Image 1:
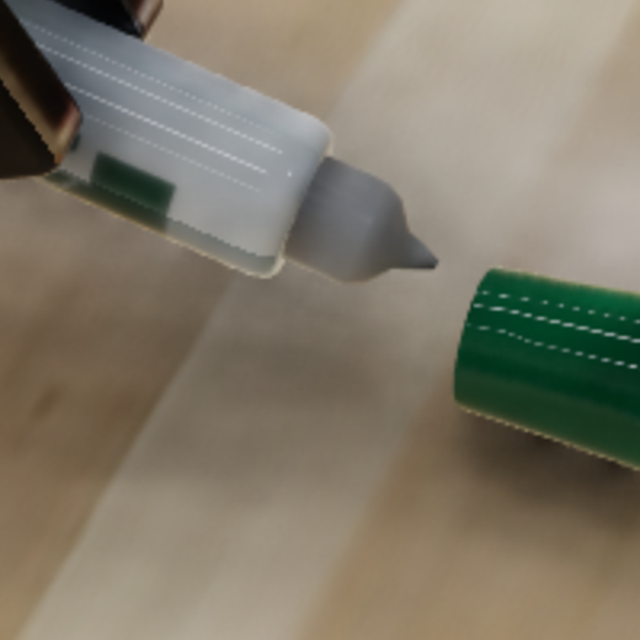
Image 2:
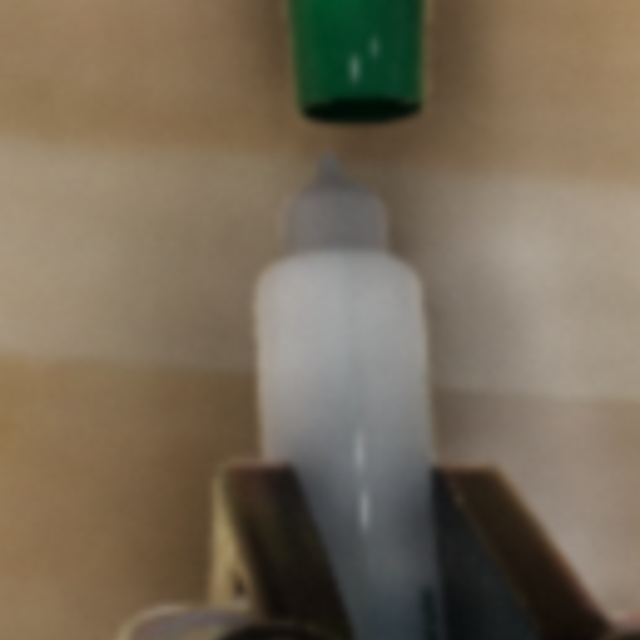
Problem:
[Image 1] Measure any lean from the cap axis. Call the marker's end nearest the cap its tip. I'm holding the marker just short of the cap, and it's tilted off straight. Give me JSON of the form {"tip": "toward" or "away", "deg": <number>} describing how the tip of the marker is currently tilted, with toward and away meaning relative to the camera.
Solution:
{"tip": "away", "deg": 11}
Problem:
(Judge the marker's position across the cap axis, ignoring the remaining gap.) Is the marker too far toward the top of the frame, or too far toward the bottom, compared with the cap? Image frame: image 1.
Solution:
Too far toward the top
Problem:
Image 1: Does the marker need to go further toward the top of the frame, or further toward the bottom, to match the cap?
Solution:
Further toward the bottom
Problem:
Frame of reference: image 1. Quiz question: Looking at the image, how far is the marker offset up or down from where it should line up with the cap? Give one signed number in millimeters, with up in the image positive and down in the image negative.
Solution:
+6.1 mm
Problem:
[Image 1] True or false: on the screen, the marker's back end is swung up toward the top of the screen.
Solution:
True
